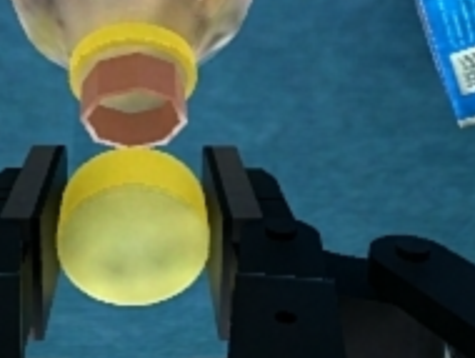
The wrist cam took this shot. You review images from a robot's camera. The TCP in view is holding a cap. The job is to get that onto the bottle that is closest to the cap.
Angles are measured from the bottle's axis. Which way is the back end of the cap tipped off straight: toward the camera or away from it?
The back end is tipped toward the camera.
